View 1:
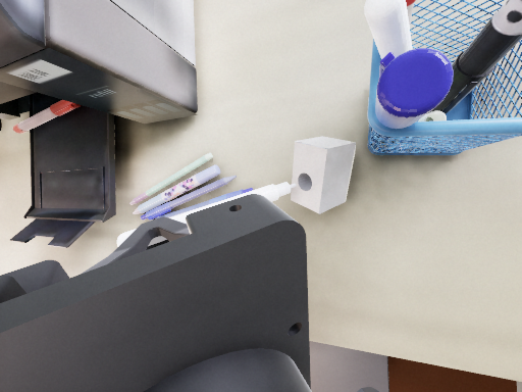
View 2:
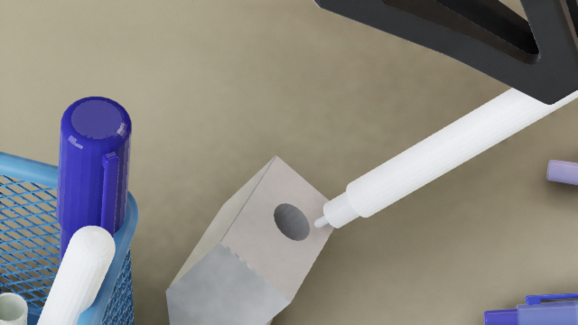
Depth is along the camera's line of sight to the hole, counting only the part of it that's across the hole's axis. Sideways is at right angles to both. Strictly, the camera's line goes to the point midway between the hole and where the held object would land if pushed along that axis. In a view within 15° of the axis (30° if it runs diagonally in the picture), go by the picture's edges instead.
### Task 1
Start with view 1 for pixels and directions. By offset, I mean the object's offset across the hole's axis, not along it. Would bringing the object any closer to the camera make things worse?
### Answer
No

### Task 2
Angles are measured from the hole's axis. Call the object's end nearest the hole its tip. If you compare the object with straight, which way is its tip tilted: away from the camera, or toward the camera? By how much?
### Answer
Toward the camera, 14 degrees

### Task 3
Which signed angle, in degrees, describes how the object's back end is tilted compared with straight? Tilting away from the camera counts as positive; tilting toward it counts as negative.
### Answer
+14°

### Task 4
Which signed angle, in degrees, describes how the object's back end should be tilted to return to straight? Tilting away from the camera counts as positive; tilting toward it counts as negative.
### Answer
-14°
